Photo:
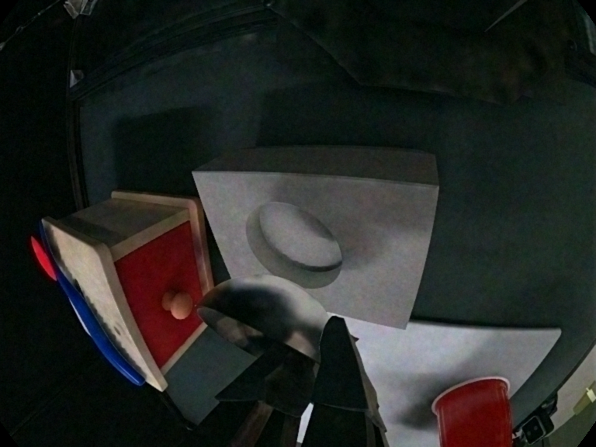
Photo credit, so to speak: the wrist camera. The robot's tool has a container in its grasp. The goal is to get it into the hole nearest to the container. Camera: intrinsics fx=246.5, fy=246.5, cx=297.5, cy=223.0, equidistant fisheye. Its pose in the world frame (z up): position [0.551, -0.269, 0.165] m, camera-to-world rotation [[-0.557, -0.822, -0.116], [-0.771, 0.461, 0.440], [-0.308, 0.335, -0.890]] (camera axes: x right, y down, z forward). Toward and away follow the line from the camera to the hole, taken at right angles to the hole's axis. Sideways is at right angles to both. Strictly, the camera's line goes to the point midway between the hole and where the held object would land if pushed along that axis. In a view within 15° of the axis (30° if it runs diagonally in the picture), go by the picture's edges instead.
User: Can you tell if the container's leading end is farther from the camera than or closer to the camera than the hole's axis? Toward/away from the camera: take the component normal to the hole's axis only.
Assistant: closer
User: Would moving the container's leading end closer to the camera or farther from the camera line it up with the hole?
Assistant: farther
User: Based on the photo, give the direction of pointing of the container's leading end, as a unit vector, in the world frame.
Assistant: [0.26, -0.34, -0.91]
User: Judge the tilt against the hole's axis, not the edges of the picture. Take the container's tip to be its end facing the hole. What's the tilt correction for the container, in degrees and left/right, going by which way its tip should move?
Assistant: 6° right
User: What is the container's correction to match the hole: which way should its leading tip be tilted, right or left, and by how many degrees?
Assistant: Right, 6 degrees
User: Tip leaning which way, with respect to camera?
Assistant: Toward the camera.
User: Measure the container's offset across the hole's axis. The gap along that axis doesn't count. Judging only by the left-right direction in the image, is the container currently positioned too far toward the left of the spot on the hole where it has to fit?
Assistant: No
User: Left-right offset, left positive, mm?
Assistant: -10.2 mm
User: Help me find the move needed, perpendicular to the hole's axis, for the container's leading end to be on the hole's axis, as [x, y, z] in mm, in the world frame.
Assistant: [4.6, 15.0, -3.7]
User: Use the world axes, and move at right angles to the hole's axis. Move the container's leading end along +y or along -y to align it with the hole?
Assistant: +y
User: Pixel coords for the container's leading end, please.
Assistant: (287, 295)
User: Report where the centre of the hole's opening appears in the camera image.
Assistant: (290, 250)
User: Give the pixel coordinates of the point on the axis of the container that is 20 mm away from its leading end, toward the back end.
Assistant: (263, 342)
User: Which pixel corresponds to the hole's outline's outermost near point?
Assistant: (312, 214)
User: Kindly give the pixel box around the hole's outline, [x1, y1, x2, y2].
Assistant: [245, 202, 342, 288]
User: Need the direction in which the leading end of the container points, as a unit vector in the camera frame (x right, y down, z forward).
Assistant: [0.39, -0.67, 0.63]
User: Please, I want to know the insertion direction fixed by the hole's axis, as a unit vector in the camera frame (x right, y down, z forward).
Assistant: [0.44, -0.53, 0.72]
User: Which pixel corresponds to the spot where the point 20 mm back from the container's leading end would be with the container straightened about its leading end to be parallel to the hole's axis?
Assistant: (258, 338)
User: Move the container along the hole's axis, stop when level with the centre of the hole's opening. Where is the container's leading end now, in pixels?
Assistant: (318, 247)
